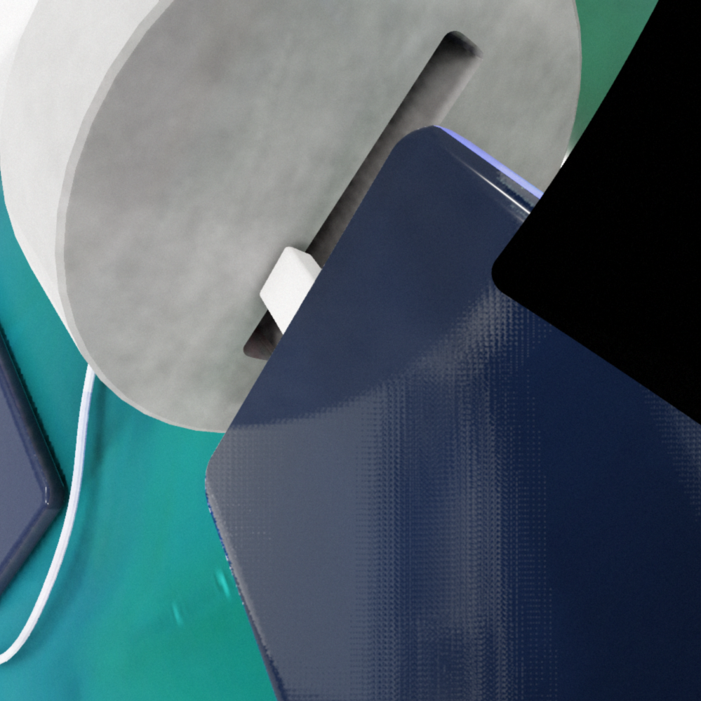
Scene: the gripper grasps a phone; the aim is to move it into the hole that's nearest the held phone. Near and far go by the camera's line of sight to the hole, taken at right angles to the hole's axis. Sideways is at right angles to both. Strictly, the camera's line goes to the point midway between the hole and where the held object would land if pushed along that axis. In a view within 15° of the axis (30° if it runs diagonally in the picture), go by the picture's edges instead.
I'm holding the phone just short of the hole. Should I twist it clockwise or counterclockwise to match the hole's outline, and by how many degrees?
Clockwise, 2 degrees.

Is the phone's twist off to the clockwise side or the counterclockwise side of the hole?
counterclockwise

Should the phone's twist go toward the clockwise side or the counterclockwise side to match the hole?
clockwise

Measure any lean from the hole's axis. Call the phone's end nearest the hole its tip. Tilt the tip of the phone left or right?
Left

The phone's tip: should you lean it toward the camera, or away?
toward

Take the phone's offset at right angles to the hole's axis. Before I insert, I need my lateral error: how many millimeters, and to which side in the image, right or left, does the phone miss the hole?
17.4 mm, left
